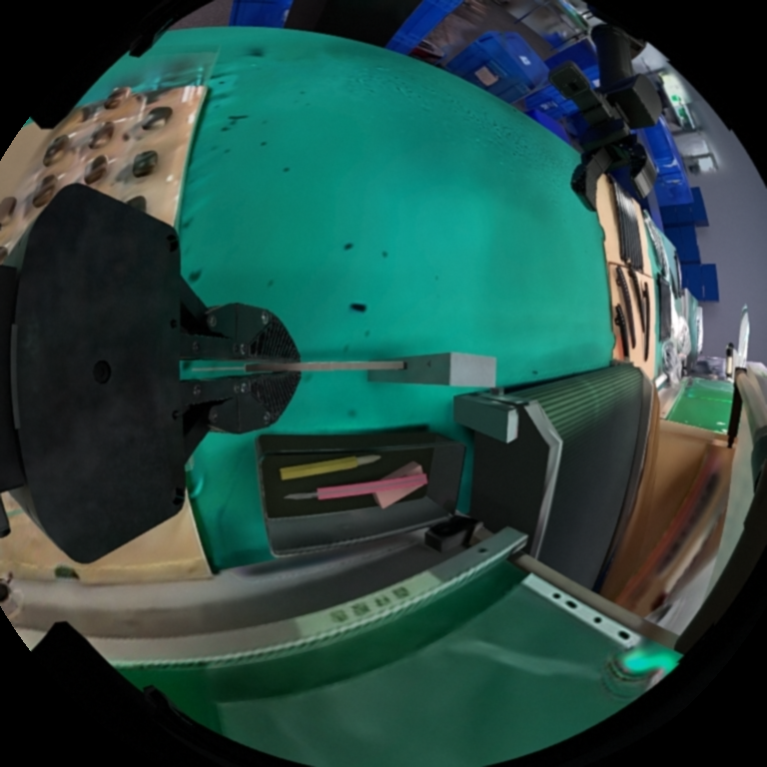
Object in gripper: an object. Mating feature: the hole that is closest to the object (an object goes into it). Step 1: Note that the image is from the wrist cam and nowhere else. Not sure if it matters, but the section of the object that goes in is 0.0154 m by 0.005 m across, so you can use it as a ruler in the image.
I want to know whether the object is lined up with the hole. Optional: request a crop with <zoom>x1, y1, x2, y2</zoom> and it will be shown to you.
<zoom>330, 290, 450, 410</zoom>
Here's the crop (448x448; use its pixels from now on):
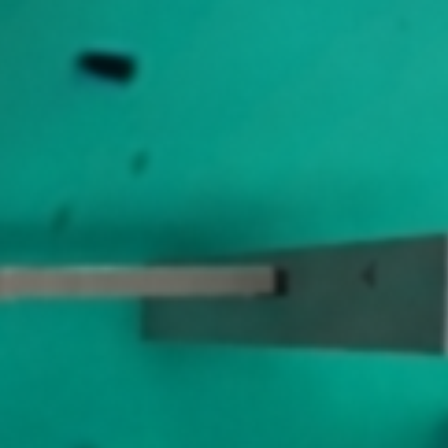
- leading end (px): (258, 280)
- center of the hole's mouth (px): (266, 280)
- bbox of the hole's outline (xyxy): [245, 262, 288, 297]
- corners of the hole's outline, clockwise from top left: (246, 265), (288, 262), (287, 296), (245, 297)
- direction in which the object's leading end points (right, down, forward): [0.90, -0.03, 0.44]
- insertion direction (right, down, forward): [0.89, 0.03, 0.45]
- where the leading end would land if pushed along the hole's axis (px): (272, 280)
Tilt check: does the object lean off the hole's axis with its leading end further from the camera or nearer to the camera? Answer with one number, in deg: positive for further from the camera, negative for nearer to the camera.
-1
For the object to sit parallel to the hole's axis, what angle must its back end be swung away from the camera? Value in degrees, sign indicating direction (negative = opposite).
-1
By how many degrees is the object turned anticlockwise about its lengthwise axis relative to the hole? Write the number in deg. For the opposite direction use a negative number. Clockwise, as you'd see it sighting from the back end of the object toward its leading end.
-3
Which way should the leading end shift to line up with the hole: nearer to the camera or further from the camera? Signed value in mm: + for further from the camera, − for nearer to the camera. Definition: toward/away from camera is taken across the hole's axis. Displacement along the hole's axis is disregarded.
3
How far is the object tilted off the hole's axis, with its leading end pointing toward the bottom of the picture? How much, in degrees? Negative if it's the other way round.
-4
